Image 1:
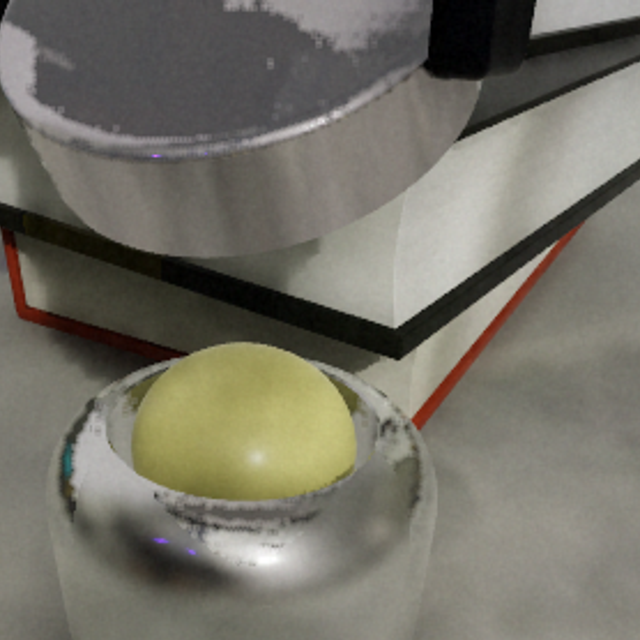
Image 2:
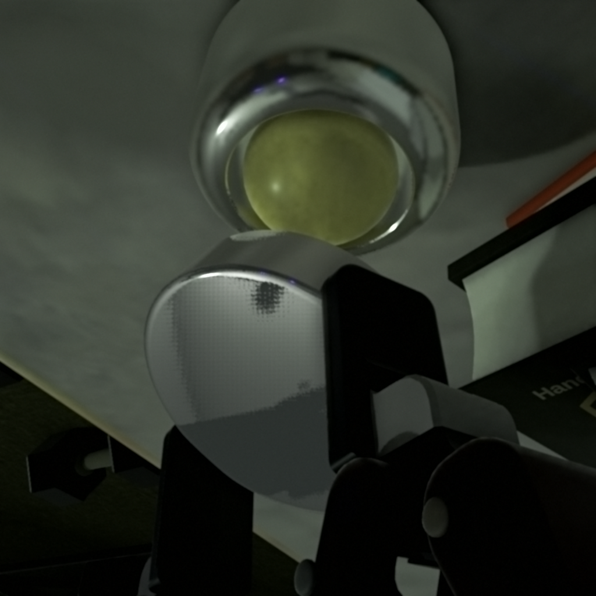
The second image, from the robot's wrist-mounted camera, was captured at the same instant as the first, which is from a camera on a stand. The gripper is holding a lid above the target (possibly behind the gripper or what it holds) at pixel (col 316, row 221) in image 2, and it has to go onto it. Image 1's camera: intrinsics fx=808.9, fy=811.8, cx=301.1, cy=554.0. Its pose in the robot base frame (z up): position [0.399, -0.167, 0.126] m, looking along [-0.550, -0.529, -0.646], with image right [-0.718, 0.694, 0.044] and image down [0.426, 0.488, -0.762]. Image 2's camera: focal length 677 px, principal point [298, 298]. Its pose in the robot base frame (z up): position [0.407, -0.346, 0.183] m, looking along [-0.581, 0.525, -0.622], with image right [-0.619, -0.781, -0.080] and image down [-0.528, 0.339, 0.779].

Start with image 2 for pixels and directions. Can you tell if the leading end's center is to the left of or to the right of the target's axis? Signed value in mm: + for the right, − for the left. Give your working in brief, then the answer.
Leading end at [301, 360], target at [316, 221]
Gap along the axis ≈ 41.5 mm
Pushed straight on, it lands at [314, 225]
Its miss has a component of 1.5 px to the left
Scale that way ≈ 3.9 px/mm
Offset = 1.5 / 3.9 = 0.4 mm
So: -0.4

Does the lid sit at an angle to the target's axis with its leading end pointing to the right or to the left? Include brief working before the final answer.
Leading end at [301, 360]
10 mm back along its center line: [280, 388]
If it were straight, that would be at [298, 400]
The difference has a component of 18.3 px to the left
At about 4.78 px/mm, that's 18.3 / 4.78 = 3.8 mm
Its rear end leans asin(3.8 / 10) = 22° that way, so its leading end points to the right
So: Right

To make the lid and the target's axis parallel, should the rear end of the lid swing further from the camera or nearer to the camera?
Further

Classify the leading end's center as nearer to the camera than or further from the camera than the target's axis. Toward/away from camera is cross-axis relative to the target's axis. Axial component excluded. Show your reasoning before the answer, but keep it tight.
Image 2: leading end at [301, 360], target at [316, 221]
Image 1: leading end at [255, 89], target at [244, 358]
Let g be the gap along the axis, d the offset away from image 2's camera, and s the offset to the right in image 2
s ≈ -0.4 mm
In image 2 it looks 30.5 mm out along the axis: 0.71 g + 0.71 d = 30.5
In image 1 it looks 1.6 mm across the axis (right is positive): 1.0 d = 1.6
Solving: g = 41.4 mm, d = 1.6 mm
So: Further
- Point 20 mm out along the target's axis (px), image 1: [244, 242]
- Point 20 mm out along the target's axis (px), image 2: [310, 280]
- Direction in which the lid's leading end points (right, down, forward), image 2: [0.44, -0.51, 0.74]
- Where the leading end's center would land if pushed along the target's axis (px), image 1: [253, 359]
